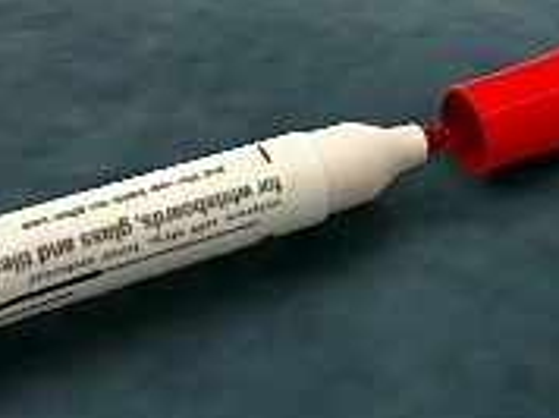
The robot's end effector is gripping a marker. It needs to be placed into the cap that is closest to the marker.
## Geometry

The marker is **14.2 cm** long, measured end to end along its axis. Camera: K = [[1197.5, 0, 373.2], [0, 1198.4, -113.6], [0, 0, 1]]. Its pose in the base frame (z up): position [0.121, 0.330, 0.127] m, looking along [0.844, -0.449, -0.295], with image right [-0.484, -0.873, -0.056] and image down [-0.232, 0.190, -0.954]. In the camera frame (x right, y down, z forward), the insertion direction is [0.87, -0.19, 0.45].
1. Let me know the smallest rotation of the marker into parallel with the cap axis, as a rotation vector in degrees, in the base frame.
[-1, 0, 1]
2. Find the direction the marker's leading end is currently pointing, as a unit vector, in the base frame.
[-0.01, -1.00, -0.02]
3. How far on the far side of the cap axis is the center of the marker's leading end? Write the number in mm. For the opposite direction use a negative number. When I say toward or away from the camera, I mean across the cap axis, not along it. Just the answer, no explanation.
-2
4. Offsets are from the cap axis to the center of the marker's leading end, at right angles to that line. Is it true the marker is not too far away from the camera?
Yes
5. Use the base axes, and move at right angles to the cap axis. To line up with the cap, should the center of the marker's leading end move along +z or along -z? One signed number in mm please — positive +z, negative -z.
-1
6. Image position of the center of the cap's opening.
(463, 130)
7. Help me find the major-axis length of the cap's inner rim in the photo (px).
80 px
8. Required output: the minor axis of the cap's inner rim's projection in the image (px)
36 px
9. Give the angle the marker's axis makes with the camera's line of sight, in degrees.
63°
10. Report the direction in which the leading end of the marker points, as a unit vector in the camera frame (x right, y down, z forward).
[0.88, -0.17, 0.45]
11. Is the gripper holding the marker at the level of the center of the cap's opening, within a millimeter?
no
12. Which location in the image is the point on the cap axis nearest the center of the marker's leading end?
(443, 137)
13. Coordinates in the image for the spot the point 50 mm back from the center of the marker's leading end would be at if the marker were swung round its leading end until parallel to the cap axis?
(167, 228)
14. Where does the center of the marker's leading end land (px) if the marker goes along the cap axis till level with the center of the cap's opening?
(468, 127)
